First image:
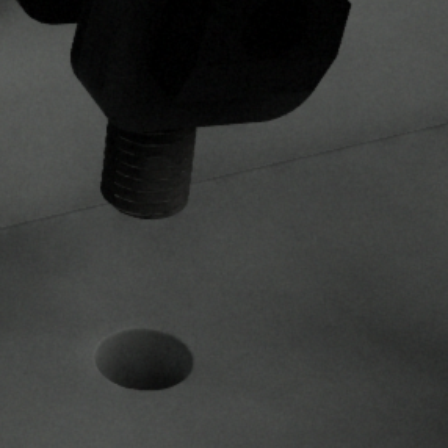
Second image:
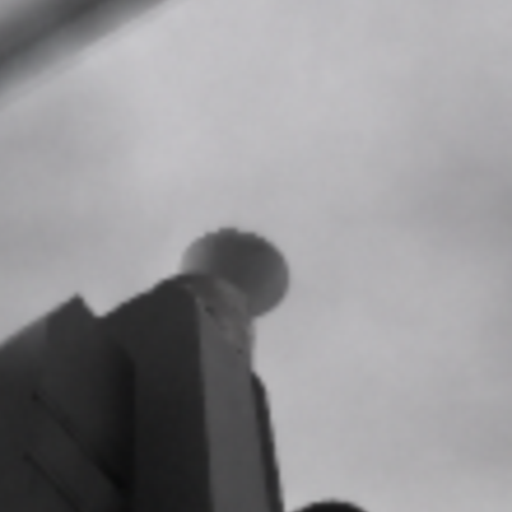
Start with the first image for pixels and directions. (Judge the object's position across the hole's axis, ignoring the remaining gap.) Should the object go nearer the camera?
Yes
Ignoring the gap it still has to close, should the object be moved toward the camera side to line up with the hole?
Yes
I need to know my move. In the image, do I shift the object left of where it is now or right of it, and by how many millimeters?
Right of it, 1 mm
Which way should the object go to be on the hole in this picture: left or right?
right
